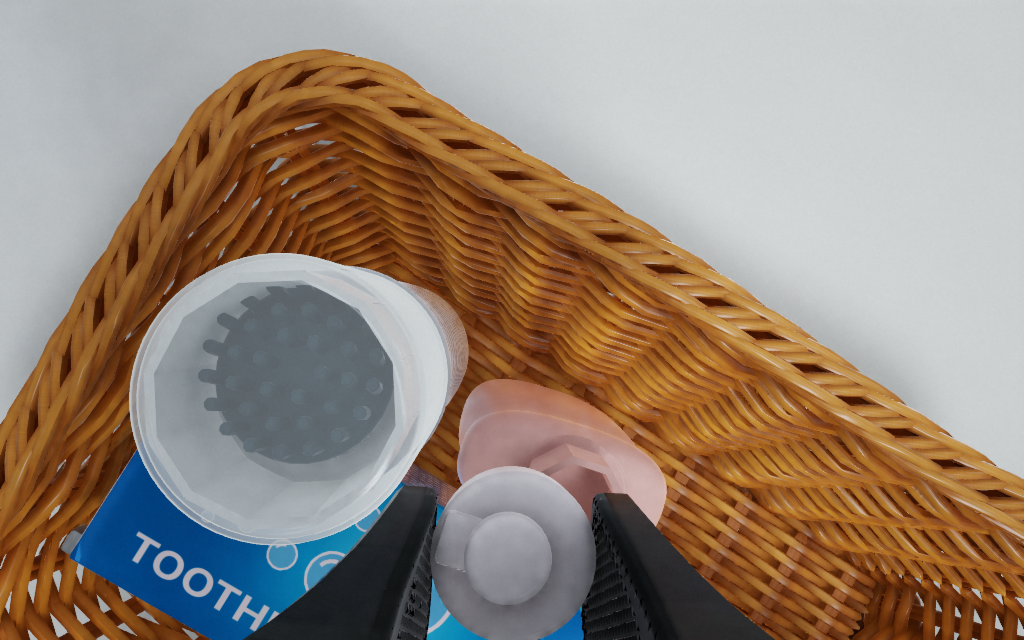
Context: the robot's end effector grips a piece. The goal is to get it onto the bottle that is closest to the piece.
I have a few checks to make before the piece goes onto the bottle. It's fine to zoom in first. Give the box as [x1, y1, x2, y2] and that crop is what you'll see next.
[370, 260, 750, 640]
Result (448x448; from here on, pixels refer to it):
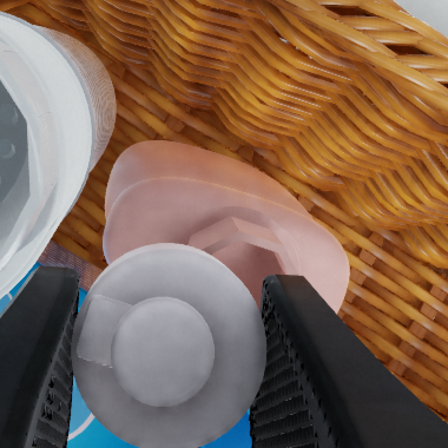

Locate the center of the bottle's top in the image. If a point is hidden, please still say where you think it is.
(243, 294)

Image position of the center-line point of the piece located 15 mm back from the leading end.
(169, 351)

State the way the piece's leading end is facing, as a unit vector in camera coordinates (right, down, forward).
[-0.03, 0.14, 0.99]

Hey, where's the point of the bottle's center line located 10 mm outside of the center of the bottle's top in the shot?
(251, 312)

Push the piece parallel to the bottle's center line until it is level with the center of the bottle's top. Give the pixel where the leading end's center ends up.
(163, 304)

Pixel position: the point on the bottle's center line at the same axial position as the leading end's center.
(255, 320)

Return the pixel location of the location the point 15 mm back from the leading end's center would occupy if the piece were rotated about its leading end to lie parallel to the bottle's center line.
(170, 369)

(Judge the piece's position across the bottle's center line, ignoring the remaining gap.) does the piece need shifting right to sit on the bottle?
yes

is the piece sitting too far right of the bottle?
no

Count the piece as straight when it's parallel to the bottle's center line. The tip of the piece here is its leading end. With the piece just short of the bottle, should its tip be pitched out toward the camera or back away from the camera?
Out toward the camera

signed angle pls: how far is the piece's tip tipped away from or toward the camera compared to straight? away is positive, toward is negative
+8.3°
